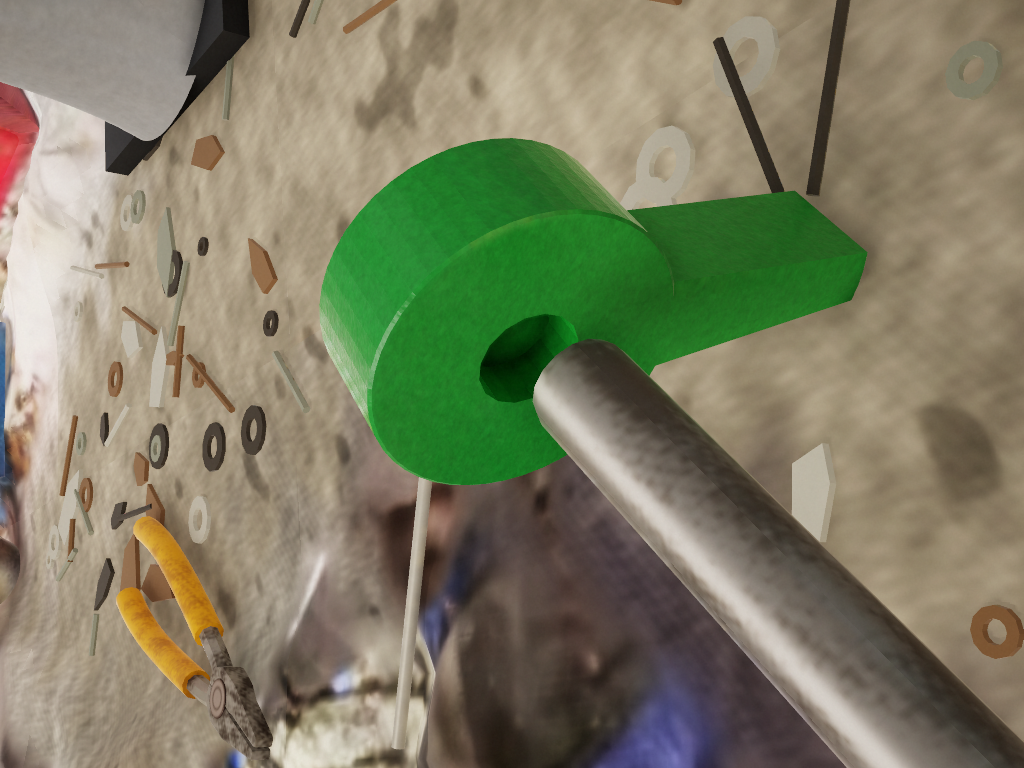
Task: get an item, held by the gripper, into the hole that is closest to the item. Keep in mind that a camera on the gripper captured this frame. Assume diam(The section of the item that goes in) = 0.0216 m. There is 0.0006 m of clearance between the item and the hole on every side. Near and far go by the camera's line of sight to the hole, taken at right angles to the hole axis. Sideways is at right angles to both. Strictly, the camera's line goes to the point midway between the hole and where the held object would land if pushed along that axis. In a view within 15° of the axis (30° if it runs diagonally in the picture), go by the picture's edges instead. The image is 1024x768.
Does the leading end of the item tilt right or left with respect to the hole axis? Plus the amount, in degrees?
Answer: 5° left

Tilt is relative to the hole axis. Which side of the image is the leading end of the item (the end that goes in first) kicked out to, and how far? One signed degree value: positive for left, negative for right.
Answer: 5°

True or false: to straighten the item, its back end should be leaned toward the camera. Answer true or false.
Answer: true

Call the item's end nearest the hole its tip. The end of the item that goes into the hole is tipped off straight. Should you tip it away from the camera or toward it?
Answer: away

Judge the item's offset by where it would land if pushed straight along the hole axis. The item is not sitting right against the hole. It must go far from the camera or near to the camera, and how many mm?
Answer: Far from the camera, by 2.2 mm.

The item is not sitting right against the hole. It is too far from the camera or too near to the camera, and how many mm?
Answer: Too near to the camera, by 2.2 mm.

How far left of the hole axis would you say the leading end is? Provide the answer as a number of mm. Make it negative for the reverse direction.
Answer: -4.9

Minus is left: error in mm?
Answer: 4.9 mm

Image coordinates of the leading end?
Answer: [574, 379]

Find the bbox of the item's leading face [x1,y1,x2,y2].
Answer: [531, 336, 616, 420]

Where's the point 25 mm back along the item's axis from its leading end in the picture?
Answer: [649, 457]

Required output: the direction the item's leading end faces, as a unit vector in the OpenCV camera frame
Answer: [-0.53, -0.59, 0.61]

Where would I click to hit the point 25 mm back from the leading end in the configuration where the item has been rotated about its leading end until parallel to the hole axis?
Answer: [637, 461]

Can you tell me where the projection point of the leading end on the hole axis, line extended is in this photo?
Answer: [559, 399]

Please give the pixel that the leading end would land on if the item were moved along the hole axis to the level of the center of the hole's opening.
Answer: [543, 339]

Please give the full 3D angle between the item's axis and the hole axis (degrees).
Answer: 6
